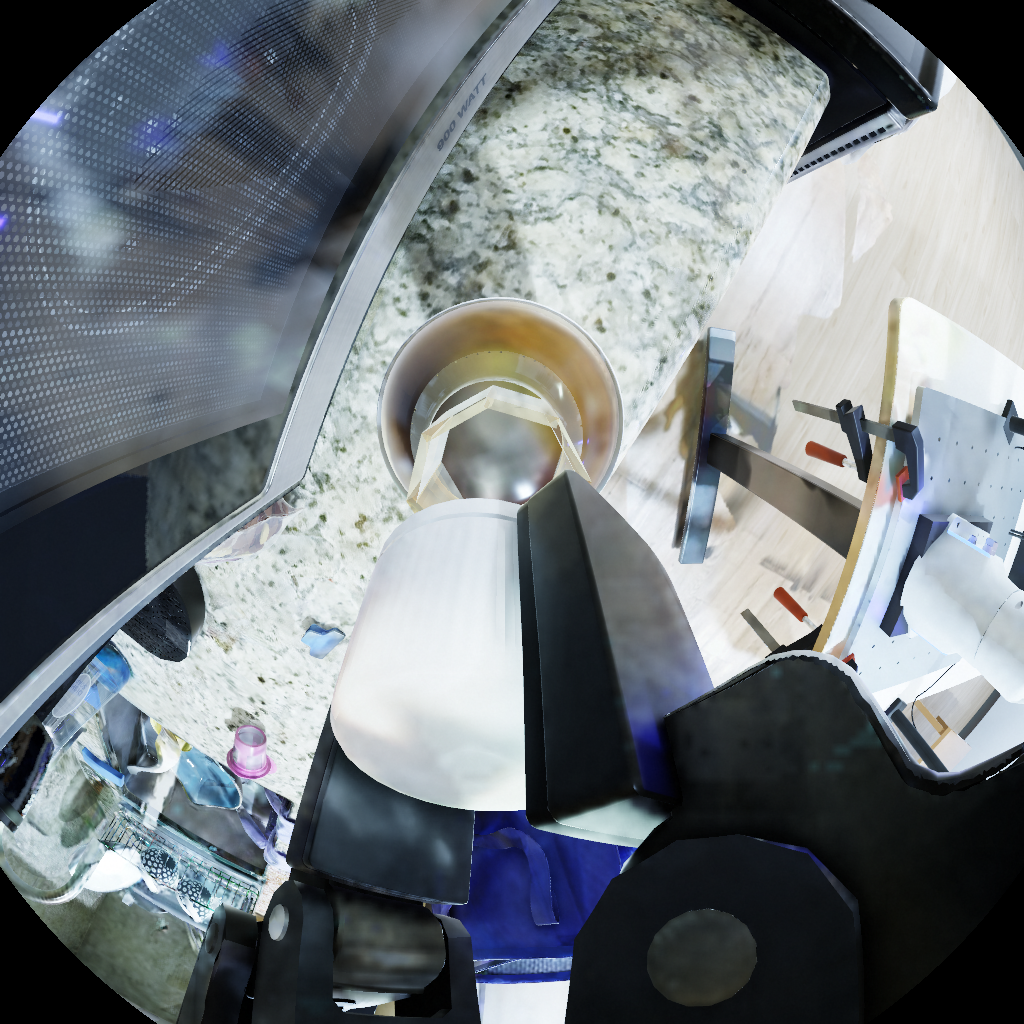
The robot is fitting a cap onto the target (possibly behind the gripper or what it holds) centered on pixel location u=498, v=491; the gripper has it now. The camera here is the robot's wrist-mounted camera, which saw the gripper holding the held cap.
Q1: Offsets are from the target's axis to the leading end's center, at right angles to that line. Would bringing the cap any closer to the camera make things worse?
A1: No
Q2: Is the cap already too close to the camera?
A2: No
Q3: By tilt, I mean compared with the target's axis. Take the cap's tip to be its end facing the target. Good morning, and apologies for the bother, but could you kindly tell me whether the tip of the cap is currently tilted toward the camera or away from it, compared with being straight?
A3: Toward
